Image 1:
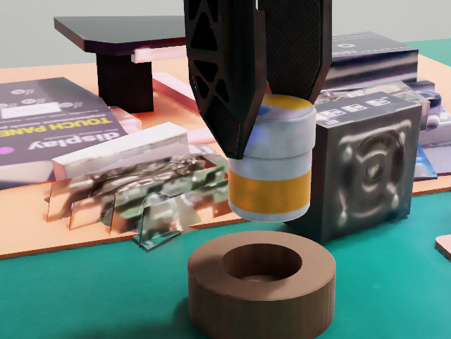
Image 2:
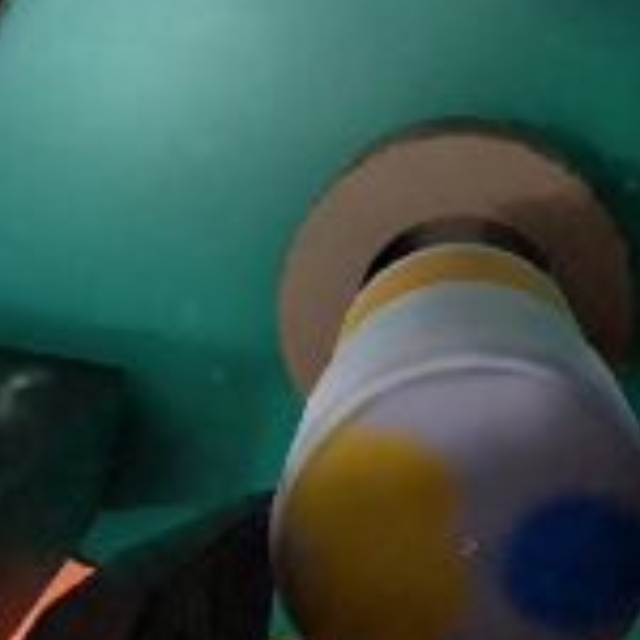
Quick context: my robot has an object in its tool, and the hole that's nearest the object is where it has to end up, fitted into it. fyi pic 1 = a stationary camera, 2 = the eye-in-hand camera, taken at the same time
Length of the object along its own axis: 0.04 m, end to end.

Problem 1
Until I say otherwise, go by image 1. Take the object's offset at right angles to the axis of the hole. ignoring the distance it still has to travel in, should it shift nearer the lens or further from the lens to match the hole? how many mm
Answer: further from the lens, 2 mm
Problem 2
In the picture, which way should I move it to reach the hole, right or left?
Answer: left
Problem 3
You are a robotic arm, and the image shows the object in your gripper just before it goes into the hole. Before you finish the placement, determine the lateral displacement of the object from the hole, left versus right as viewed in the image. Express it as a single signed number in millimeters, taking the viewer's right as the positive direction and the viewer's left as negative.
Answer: +3 mm
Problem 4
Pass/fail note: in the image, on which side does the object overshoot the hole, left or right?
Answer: Right
